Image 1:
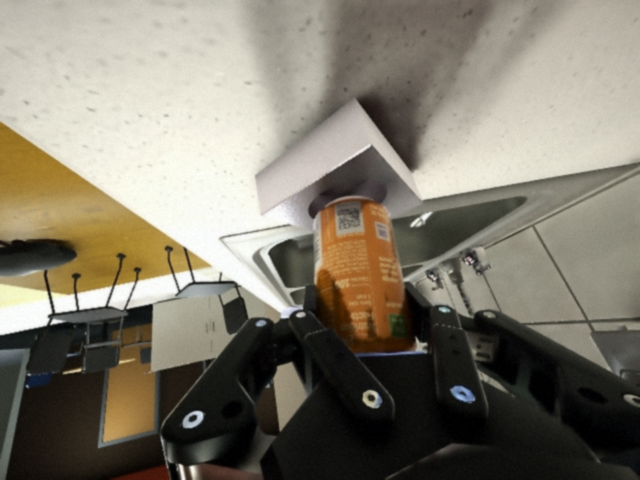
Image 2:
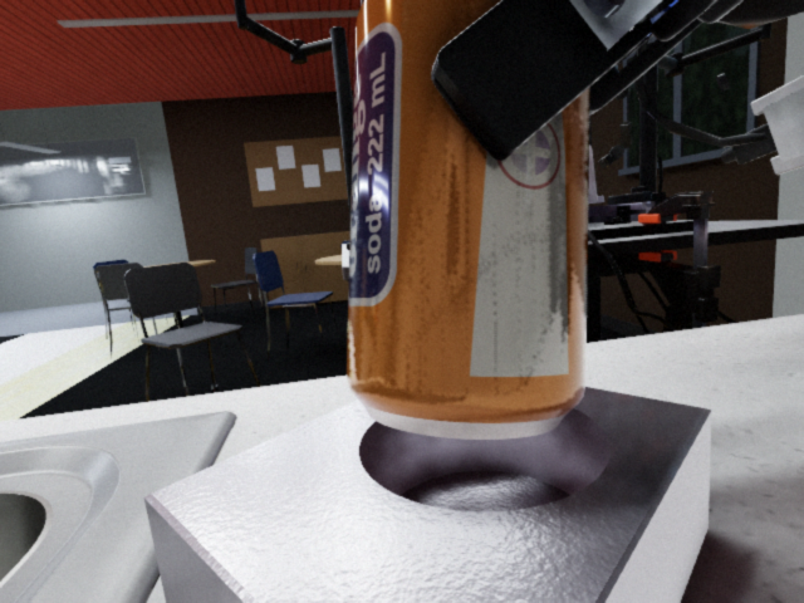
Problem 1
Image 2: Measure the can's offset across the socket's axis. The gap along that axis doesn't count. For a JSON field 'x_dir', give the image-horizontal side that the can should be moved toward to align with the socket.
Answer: right
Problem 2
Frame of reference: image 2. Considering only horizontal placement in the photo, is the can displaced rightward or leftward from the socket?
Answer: It's displaced leftward.
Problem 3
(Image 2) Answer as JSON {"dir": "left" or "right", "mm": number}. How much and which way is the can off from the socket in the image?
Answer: {"dir": "left", "mm": 3.9}
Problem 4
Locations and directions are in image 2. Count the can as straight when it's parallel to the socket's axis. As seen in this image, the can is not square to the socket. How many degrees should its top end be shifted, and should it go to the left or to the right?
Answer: 5 degrees, to the left
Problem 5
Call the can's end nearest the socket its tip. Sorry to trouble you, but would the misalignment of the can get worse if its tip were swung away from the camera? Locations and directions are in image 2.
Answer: No
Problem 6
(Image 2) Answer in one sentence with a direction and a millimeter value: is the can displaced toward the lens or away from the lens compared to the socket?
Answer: It is displaced 2.2 mm toward the lens.
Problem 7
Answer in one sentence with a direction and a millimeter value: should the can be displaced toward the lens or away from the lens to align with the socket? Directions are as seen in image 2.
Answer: It should be displaced 2.2 mm away from the lens.
